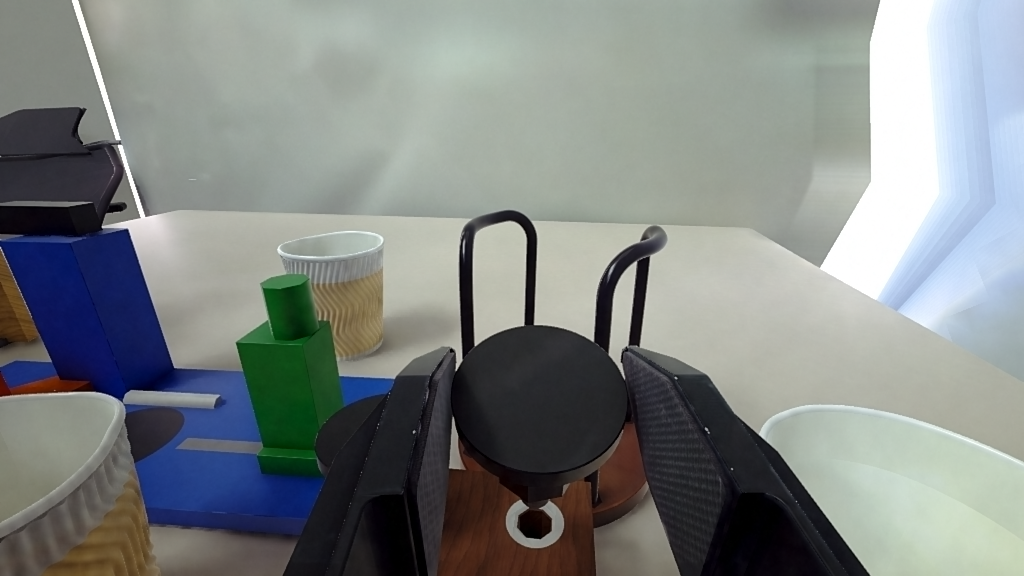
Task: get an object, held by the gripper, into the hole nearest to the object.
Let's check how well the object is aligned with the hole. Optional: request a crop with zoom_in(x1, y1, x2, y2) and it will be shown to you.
zoom_in(410, 346, 640, 576)
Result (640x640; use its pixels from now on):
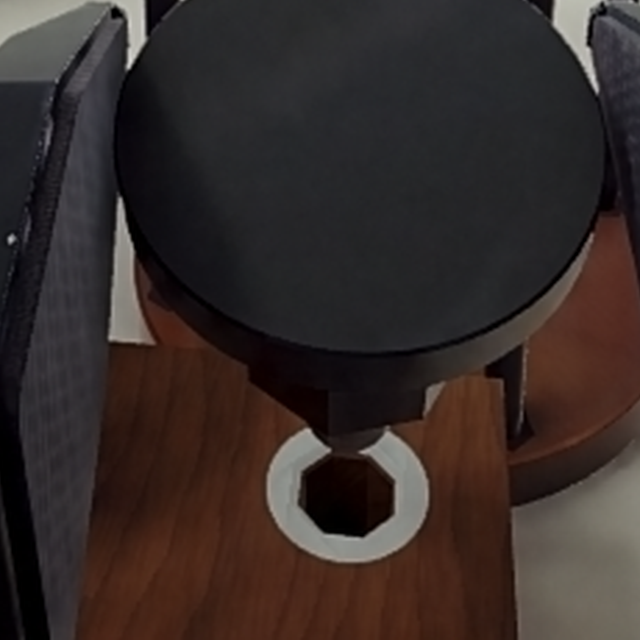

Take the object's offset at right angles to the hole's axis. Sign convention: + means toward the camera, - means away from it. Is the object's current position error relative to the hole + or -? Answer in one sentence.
The error is +.

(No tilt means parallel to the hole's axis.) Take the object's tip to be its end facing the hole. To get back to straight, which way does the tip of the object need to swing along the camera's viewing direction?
Toward the camera

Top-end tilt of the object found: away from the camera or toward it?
The top end is tilted 19.8° toward the camera.

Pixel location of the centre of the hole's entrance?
[347, 487]

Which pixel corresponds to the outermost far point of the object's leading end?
[348, 385]

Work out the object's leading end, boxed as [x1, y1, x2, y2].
[310, 385, 383, 459]

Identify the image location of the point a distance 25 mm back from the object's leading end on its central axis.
[350, 313]

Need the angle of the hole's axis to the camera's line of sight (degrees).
40.1

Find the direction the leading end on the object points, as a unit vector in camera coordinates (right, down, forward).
[0.02, 0.76, 0.65]

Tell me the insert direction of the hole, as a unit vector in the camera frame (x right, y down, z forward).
[0.00, 0.93, 0.36]

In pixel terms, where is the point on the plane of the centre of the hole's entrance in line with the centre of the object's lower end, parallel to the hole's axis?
[344, 531]

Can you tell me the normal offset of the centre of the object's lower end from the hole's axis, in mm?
6.1
